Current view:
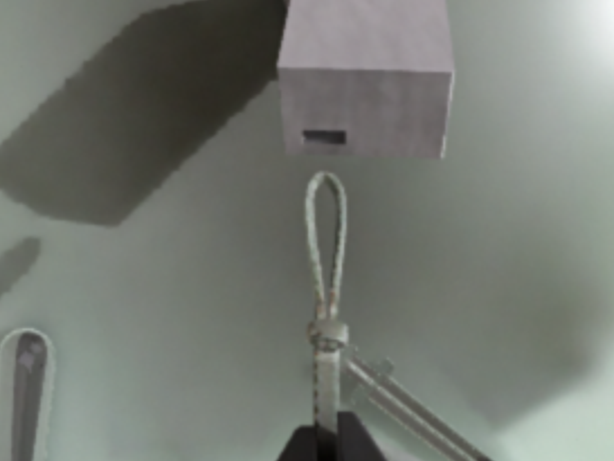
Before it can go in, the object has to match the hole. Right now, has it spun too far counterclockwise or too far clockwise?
clockwise
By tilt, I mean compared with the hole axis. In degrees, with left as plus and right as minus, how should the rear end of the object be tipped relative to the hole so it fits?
+4°
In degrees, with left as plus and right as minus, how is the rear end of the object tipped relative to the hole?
-4°
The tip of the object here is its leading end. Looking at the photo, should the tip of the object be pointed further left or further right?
It should be pointed further right.
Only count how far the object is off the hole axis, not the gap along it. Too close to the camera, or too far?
Too far.
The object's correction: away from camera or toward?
Toward the camera.
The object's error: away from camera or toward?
Away from the camera.
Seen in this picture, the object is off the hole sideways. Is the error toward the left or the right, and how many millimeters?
Toward the right, 0.9 mm
